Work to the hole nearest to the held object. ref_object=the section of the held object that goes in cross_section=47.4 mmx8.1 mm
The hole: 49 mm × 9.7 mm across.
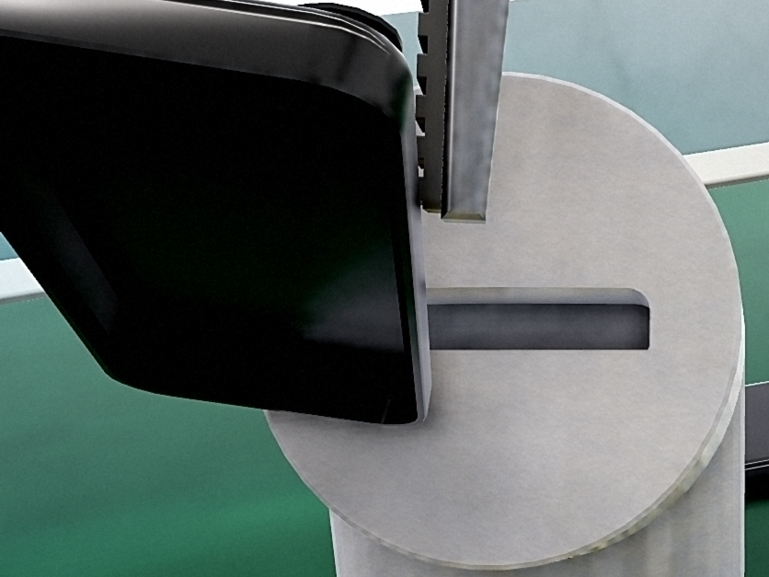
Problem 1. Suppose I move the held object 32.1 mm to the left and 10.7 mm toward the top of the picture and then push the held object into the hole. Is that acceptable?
Not yet. That move goes the wrong way. Tilt the held object's tail end 11° to the left and 12° toward the bottom of the picture, pivoting on its leading end. Turn it 6° anticlockwise, as seen from its tail end. Shift the held object 32.1 mm to the right and 10.7 mm toward the top of the picture. Then guide it straight in.

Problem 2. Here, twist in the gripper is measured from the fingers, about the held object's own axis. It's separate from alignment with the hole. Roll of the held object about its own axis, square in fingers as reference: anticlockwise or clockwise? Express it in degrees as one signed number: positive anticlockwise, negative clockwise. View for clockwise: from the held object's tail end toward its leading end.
-6

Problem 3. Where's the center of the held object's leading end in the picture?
(275,387)

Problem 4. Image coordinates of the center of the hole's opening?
(490,318)

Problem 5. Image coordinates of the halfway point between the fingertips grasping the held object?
(205,218)

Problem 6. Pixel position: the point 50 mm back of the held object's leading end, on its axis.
(231,274)

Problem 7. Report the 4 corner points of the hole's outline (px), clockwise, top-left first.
(334,287), (650,286), (649,349), (333,350)

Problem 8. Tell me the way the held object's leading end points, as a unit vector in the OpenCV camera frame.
[-0.08, 0.25, 0.96]

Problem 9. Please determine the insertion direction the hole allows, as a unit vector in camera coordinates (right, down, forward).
[0.11, 0.05, 0.99]

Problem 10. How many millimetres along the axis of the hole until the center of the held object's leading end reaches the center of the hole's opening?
Hard to tell when looking along the axis: roughly 0 to 24 mm. A look from the side would help.

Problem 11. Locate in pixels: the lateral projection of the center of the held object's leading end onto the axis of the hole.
(484,314)

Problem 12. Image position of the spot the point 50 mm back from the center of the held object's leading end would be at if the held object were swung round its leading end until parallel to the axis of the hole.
(152,357)

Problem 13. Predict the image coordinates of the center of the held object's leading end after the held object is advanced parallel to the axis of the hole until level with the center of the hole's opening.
(284,390)
